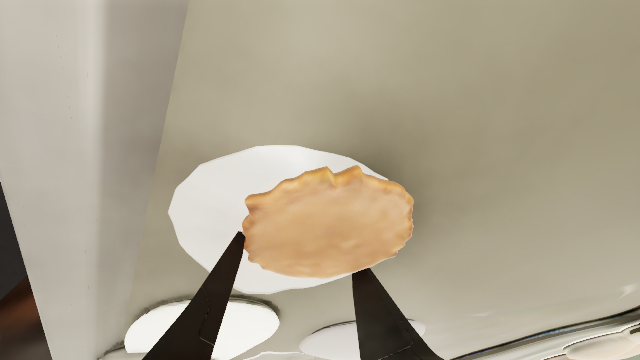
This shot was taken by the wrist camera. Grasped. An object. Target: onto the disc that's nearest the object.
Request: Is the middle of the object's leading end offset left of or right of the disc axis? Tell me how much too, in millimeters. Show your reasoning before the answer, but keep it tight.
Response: Leading end at [327, 231], disc at [294, 242]
Gap along the axis ≈ 6.8 mm
Pushed straight on, it lands at [326, 221]
Its miss has a component of 33.9 px right
Scale that way ≈ 1.66 px/mm
Offset = 33.9 / 1.66 = 20.4 mm
=> Right, 20.4 mm
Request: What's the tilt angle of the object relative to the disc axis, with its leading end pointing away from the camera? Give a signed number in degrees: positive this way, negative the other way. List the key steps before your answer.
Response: Leading end at [327, 231]
10 mm back along its center line: [330, 247]
If it were straight, that would be at [330, 246]
The difference has a component of 0.9 px away from the camera
At about 1.14 px/mm, that's 0.9 / 1.14 = 0.8 mm
Its tail end leans asin(0.8 / 10) = 5° that way, so its leading end points toward the camera
=> -5
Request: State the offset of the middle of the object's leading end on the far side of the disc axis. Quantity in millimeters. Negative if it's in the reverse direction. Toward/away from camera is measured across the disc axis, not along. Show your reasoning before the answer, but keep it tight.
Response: Leading end at [327, 231], disc at [294, 242]
Gap along the axis ≈ 6.8 mm
Pushed straight on, it lands at [326, 221]
Its miss has a component of 16.9 px toward the camera
Scale that way ≈ 1.06 px/mm
Offset = 16.9 / 1.06 = 15.9 mm
=> -15.9
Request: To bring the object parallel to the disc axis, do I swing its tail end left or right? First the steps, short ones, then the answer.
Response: Leading end at [327, 231]
10 mm back along its center line: [330, 247]
If it were straight, that would be at [330, 246]
The difference has a component of 0.7 px left
At about 1.92 px/mm, that's 0.7 / 1.92 = 0.4 mm
Its tail end leans asin(0.4 / 10) = 2° that way, so its leading end points right
=> Right
